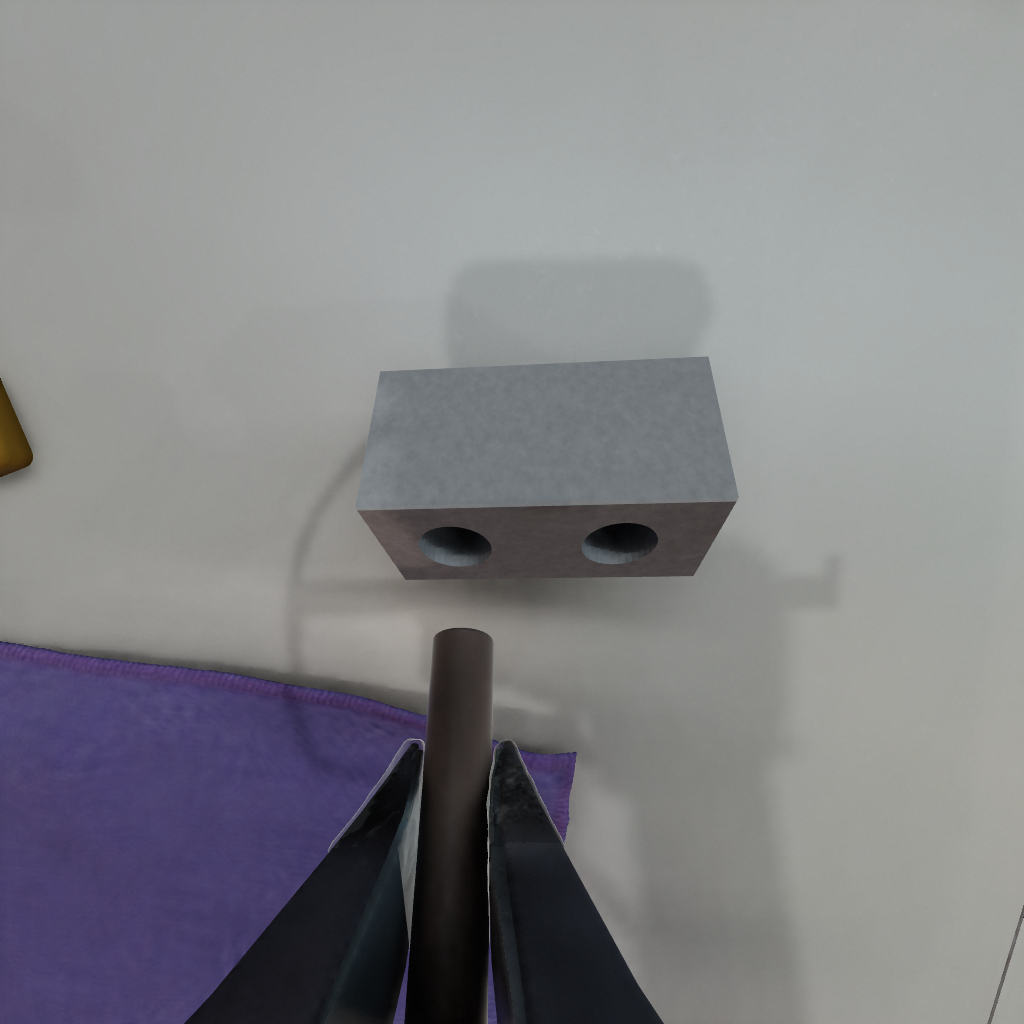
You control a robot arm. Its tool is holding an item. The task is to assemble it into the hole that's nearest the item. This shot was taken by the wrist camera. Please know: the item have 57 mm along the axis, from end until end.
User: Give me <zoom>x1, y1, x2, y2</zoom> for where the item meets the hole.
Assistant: <zoom>220, 414, 830, 1024</zoom>
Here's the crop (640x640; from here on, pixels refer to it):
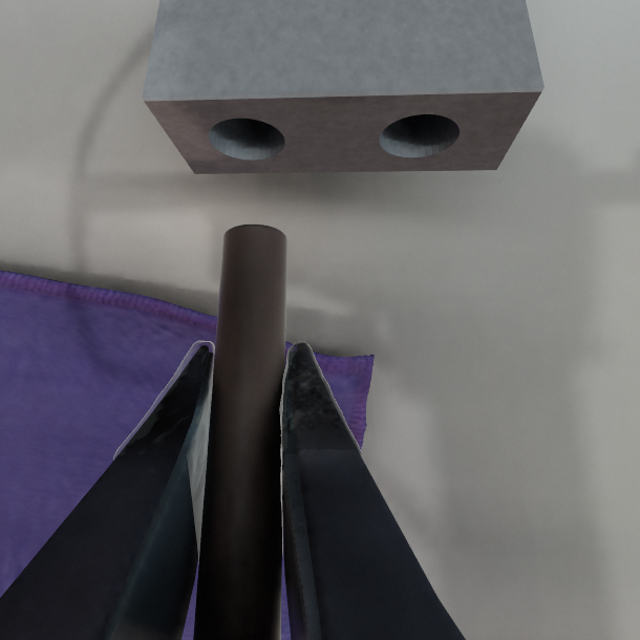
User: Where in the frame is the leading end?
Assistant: x=255, y=236
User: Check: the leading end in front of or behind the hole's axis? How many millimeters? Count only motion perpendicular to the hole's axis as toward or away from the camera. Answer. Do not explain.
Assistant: behind, 3.2 mm
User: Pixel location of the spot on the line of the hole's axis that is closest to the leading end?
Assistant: x=240, y=230
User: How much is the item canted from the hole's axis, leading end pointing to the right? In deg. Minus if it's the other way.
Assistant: -1
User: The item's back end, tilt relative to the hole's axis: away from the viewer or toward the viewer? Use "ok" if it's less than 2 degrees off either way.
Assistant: ok
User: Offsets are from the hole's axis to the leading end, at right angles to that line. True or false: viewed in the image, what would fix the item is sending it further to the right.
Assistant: False
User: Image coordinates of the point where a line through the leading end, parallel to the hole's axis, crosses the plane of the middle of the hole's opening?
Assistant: x=261, y=148
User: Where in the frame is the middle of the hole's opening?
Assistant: x=247, y=140
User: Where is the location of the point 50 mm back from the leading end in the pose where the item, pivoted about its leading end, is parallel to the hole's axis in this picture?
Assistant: x=234, y=575
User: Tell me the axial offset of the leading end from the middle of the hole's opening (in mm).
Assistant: 18.2 mm
